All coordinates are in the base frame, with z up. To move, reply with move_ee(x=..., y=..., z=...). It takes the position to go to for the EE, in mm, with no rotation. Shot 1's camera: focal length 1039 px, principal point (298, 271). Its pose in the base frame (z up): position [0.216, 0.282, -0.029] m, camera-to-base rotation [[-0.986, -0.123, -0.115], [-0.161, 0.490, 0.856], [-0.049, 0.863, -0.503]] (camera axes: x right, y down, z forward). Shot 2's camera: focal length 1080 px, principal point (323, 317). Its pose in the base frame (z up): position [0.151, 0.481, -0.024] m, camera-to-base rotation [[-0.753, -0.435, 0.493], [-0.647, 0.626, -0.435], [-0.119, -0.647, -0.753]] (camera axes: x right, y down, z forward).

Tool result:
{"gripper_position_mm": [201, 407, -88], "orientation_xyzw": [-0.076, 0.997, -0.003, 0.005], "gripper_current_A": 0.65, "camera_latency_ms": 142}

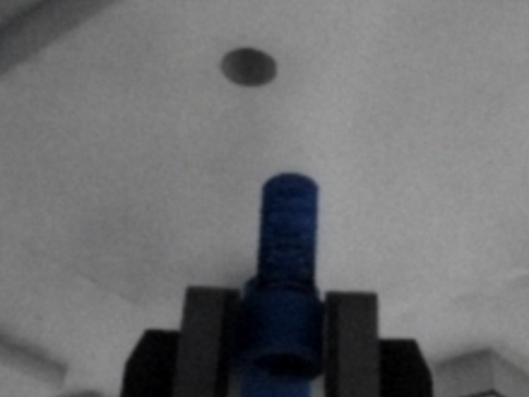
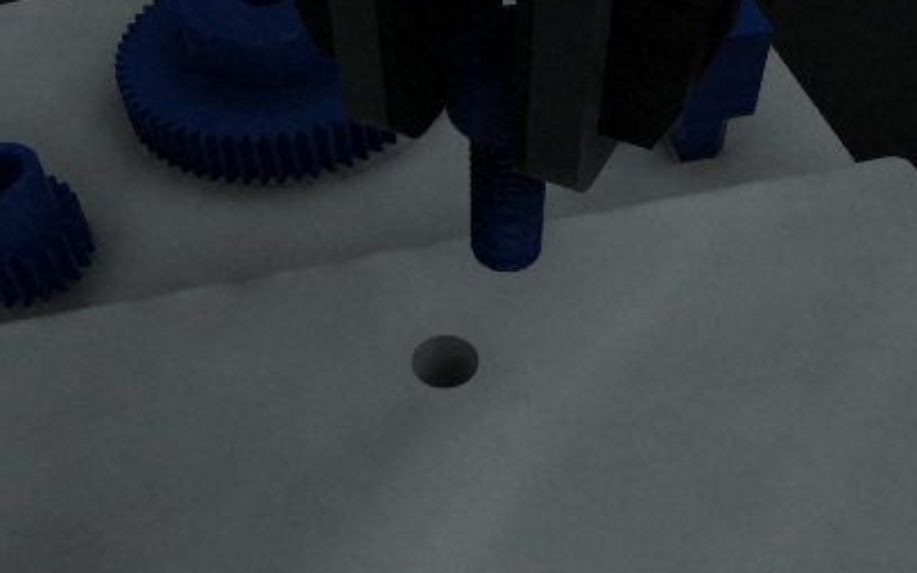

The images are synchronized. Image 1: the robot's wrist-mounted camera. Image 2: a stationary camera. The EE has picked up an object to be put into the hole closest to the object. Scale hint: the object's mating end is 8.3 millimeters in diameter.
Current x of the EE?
201
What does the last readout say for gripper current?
0.65 A
